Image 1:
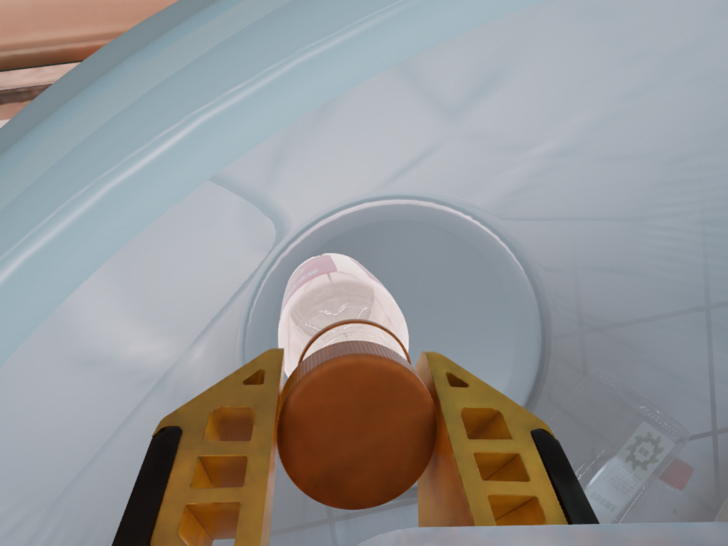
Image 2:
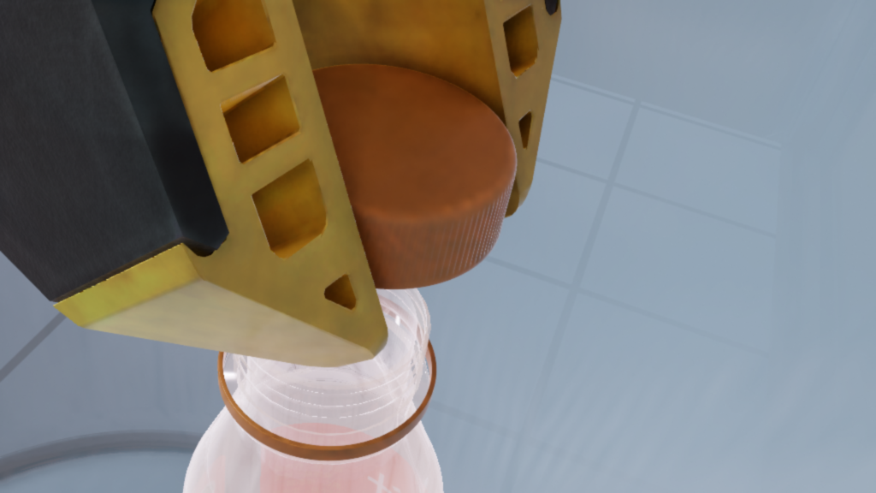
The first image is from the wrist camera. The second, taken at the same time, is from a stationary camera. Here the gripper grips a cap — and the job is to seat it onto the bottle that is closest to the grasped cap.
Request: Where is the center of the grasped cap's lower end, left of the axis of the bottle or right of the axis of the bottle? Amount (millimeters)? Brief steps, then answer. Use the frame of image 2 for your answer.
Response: Leading end at (377, 199), bottle at (334, 312)
Gap along the axis ≈ 24.6 mm
Pushed straight on, it lands at (363, 306)
Its miss has a component of 28.9 px right
Scale that way ≈ 5.66 px/mm
Offset = 28.9 / 5.66 = 5.1 mm
So: Right, 5.1 mm

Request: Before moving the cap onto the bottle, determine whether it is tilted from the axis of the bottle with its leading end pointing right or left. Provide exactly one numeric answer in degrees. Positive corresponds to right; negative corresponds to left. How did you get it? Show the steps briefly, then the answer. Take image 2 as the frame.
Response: Leading end at (377, 199)
10 mm back along its center line: (385, 148)
If it were straight, that would be at (384, 148)
The difference has a component of 1.5 px right
At about 6.58 px/mm, that's 1.5 / 6.58 = 0.2 mm
Its rear end leans asin(0.2 / 10) = 1° that way, so its leading end points left
So: -1

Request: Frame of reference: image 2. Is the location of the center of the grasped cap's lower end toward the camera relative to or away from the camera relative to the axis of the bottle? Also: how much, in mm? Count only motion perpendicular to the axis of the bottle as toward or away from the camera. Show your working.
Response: Image 2: leading end at (377, 199), bottle at (334, 312)
Image 1: leading end at (353, 413), bottle at (359, 391)
Let g be the gap along the axis, d the offset away from image 2's camera, and s the offset to the right in image 2
s ≈ 5.1 mm
In image 2 it looks 18.5 mm out along the axis: 0.69 g + 0.72 d - 0.02 s = 18.5
In image 1 it looks -3.2 mm across the axis (right is positive): -0.98 d - 0.21 s = -3.2
Solving: g = 24.7 mm, d = 2.2 mm
So: Away, 2.2 mm
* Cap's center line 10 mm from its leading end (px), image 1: (357, 429)
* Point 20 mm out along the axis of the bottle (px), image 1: (367, 417)
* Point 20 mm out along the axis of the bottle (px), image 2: (342, 226)
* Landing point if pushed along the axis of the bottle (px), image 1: (345, 381)

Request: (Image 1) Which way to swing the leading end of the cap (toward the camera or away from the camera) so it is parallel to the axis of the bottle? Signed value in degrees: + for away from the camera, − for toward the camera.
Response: -1
